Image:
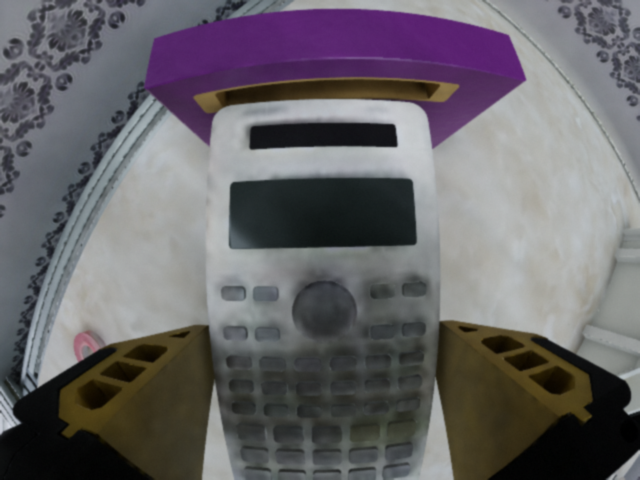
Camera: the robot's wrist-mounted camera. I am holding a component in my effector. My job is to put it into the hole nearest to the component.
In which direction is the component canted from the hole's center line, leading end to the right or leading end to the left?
right
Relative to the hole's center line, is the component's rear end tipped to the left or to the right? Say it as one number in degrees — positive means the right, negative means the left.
-3
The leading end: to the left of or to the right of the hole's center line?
left
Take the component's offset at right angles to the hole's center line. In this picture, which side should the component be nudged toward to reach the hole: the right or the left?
It should be nudged toward the right.
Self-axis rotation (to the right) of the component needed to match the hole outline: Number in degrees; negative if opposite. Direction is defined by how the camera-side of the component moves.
1
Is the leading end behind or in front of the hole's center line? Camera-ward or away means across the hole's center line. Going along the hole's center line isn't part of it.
behind
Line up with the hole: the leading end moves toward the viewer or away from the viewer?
toward
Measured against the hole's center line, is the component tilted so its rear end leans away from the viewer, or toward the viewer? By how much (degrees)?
toward, 5 deg
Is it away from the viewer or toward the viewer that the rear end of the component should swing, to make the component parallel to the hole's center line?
away
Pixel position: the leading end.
(319, 106)
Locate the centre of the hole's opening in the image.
(330, 89)
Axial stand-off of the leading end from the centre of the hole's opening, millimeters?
3 mm
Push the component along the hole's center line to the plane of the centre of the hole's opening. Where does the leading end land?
(319, 99)
